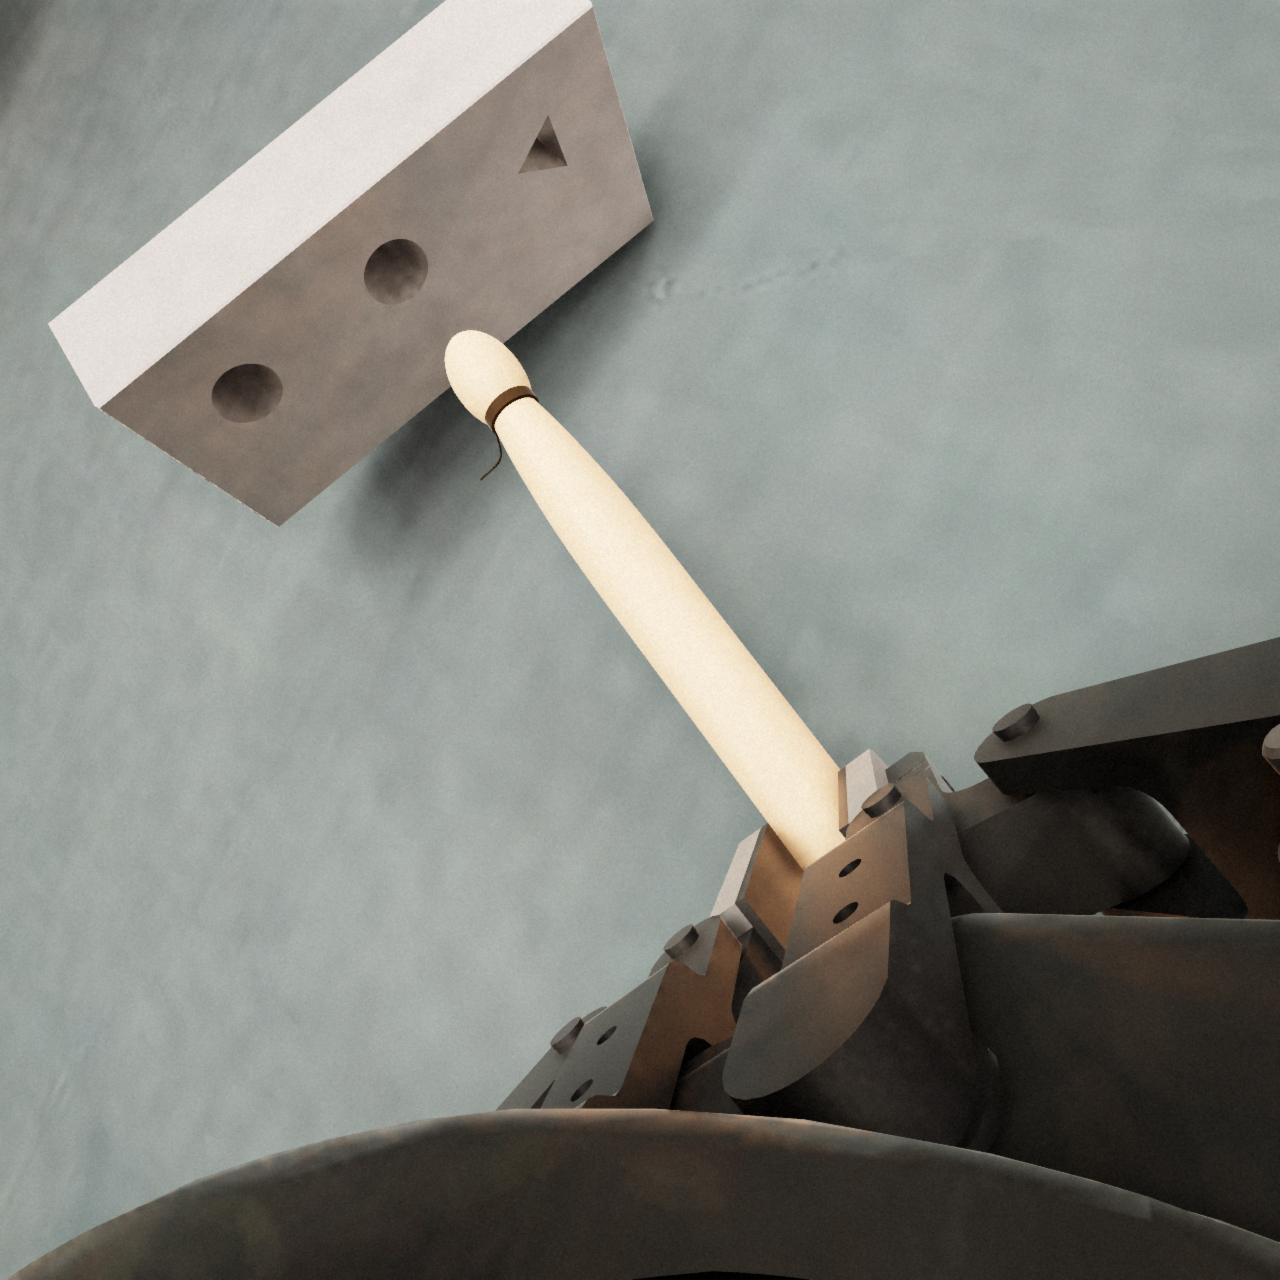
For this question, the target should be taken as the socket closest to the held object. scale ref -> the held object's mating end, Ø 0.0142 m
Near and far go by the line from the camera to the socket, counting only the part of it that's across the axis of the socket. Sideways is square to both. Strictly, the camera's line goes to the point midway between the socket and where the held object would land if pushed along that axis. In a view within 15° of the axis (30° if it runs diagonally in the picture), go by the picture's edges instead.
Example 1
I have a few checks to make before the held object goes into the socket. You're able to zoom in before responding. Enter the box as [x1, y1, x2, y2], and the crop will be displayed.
[230, 100, 680, 550]
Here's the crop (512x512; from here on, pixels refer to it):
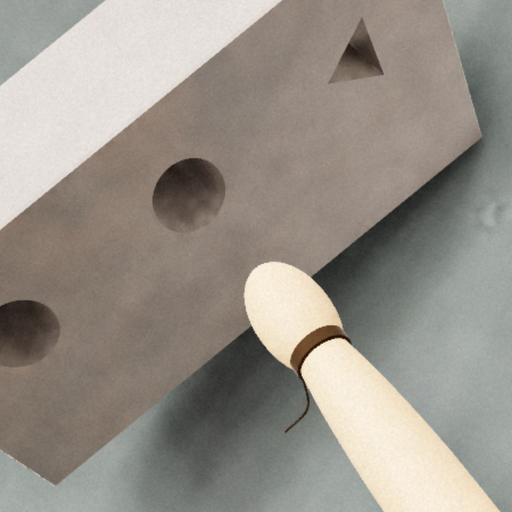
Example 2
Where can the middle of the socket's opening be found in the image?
(189, 196)
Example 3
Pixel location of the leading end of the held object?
(259, 272)
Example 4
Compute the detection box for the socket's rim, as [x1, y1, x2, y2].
[152, 157, 225, 232]
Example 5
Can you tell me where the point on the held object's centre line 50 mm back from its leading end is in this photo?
(416, 479)
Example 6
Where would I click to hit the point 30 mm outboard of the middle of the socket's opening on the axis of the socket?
(268, 286)
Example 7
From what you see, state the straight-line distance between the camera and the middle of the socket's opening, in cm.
20.7 cm
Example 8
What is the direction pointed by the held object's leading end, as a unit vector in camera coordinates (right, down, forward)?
[-0.58, -0.78, 0.22]
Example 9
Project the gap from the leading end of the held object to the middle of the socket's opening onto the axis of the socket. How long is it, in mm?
27.9 mm
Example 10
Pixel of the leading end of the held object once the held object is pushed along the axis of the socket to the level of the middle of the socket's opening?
(185, 188)
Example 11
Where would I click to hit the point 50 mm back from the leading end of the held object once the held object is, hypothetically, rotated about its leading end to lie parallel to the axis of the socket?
(417, 451)
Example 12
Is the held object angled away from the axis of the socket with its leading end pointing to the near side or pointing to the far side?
near side
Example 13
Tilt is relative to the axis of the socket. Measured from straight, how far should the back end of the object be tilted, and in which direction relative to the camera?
9°, toward the camera
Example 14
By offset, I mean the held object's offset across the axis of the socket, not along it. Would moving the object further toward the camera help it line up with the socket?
No
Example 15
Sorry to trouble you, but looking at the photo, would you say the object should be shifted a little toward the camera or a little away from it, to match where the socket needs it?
away
